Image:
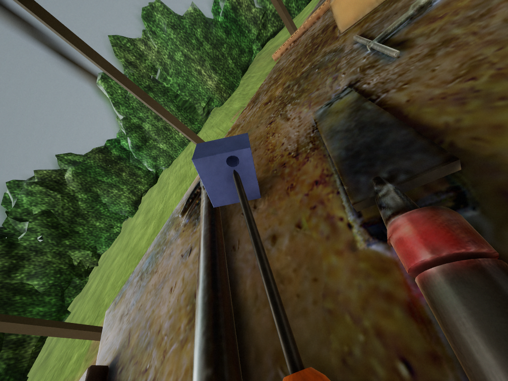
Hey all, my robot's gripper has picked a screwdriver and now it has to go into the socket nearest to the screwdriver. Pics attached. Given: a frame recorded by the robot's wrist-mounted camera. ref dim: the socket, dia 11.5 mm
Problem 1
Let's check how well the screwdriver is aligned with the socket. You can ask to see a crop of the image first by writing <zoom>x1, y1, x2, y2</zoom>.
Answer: <zoom>200, 120, 300, 220</zoom>
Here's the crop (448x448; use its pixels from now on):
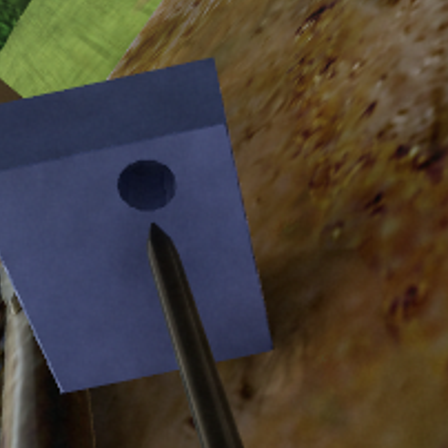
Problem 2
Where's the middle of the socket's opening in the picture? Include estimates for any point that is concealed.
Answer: [147, 185]
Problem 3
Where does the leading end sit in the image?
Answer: [153, 224]
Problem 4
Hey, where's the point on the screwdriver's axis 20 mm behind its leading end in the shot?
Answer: [173, 289]
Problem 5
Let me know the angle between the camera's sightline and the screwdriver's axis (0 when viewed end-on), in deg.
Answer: 35
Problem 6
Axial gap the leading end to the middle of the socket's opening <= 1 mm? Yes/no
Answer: No
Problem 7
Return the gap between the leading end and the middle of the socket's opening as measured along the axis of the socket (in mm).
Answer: 9
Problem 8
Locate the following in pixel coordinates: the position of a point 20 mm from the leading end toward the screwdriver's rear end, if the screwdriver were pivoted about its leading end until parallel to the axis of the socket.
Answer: [155, 288]
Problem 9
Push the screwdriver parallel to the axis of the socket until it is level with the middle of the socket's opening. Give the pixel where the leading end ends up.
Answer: [152, 198]
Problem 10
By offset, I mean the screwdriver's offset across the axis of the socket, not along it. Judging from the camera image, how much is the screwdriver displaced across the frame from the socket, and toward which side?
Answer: 1 mm toward the right
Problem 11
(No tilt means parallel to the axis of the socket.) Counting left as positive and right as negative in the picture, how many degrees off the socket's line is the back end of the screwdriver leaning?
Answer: -9°
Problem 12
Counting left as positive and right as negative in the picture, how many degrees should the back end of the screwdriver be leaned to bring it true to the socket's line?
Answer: 9°
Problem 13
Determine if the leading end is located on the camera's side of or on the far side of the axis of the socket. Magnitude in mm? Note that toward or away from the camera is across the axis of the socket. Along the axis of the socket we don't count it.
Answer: 3 mm to the far side
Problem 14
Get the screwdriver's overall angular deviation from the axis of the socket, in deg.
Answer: 9
